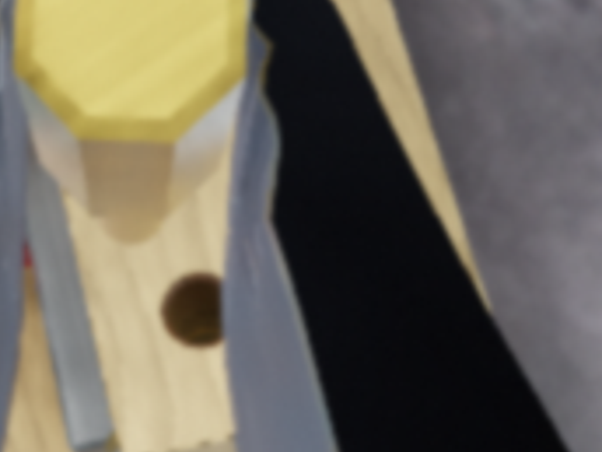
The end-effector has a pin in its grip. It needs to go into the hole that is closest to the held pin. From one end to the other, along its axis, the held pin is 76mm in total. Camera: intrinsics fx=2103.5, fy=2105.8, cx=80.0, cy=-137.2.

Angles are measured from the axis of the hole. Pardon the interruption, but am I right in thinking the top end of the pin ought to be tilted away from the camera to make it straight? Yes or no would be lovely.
Yes
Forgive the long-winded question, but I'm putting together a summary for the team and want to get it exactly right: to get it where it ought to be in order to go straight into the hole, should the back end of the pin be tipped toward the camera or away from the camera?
Away
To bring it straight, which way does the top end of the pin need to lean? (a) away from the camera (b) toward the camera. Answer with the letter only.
a
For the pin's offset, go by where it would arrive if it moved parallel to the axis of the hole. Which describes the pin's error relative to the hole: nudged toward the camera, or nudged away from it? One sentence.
It's nudged toward the camera.
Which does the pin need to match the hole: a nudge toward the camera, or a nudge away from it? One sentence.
It needs a nudge away from the camera.
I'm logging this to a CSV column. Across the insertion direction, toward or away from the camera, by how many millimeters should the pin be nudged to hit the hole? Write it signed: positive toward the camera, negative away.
-1.7
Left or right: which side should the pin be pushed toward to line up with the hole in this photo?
right
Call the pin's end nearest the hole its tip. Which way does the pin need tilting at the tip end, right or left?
Right
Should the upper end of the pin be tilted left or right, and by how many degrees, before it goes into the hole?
Left, 2.3 degrees
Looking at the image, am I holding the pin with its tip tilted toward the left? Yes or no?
Yes
